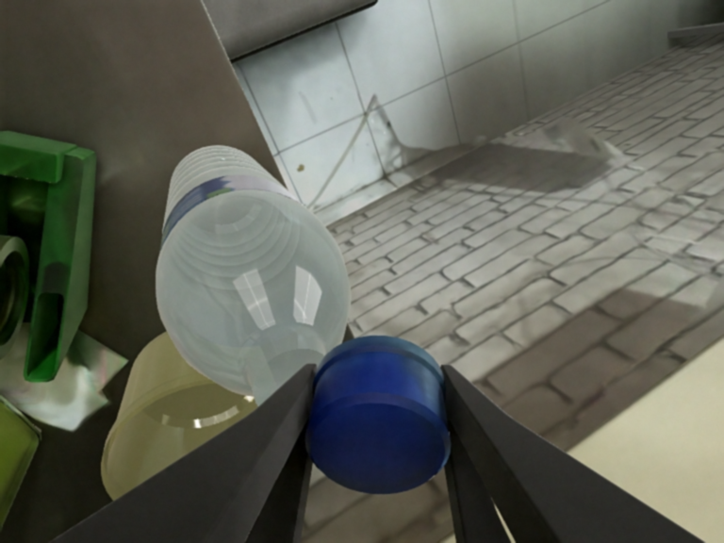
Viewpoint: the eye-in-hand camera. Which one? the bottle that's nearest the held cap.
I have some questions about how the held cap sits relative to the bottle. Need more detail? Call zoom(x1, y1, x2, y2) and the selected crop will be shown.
zoom(230, 150, 530, 450)
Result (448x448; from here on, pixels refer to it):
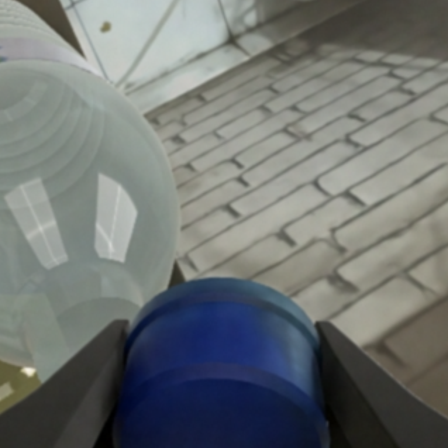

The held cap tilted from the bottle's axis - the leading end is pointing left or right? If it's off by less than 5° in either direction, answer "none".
Right

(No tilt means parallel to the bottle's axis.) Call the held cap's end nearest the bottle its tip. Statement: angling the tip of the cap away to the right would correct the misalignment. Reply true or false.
false

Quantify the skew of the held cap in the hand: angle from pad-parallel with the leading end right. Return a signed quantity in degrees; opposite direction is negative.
+1

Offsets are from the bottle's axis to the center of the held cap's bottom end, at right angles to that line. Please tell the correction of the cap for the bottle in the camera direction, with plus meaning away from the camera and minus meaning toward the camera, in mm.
+5 mm

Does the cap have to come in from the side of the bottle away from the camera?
No

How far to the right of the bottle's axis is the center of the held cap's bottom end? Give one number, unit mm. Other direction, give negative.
+21

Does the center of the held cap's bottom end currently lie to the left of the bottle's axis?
No

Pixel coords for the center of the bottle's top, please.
[97, 350]

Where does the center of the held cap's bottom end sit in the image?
[222, 356]

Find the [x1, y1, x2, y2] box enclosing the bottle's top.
[33, 297, 155, 400]

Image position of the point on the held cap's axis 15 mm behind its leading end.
[220, 424]

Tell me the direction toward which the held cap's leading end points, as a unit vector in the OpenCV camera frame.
[0.06, -0.46, 0.88]

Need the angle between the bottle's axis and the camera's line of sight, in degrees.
40°

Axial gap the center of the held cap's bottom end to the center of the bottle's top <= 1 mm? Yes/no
No

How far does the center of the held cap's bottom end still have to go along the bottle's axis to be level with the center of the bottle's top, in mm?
24 mm

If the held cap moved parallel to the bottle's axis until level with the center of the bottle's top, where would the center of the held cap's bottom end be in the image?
[176, 287]

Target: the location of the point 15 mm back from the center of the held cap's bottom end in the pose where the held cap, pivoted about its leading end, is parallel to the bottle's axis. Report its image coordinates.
[261, 414]

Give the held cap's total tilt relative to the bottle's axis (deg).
26°

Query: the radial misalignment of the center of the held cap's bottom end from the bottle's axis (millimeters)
21 mm
